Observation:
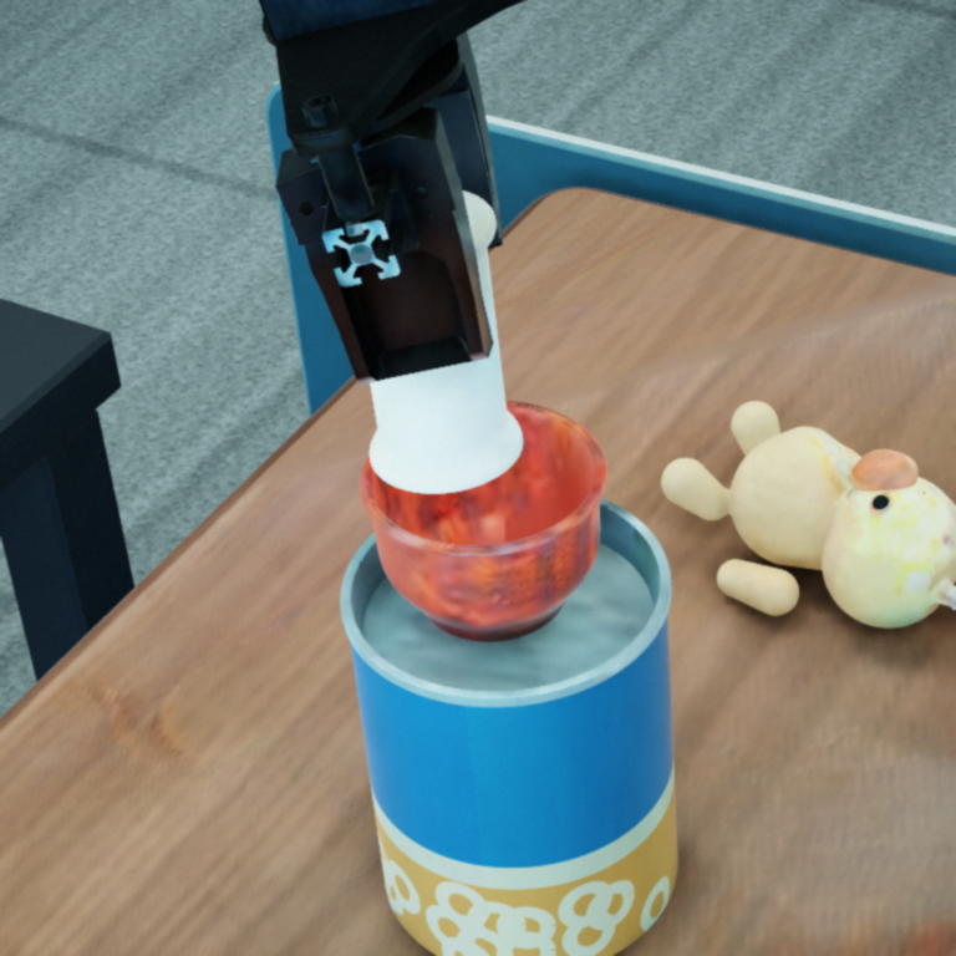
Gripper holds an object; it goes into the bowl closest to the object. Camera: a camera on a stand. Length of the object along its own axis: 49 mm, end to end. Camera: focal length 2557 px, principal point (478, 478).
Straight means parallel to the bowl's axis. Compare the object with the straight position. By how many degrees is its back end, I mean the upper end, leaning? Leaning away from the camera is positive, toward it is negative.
+4°
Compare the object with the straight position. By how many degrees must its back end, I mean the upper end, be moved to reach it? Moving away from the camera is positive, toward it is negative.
-4°
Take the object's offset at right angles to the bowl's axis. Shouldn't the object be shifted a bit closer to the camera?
Yes
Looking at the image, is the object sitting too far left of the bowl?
Yes
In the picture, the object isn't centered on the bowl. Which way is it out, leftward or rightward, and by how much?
Leftward, 6.4 mm
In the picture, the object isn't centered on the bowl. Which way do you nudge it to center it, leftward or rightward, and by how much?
Rightward, 6.4 mm
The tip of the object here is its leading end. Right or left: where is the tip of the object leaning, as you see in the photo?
right
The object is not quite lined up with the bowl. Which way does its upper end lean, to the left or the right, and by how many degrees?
To the left, 2°
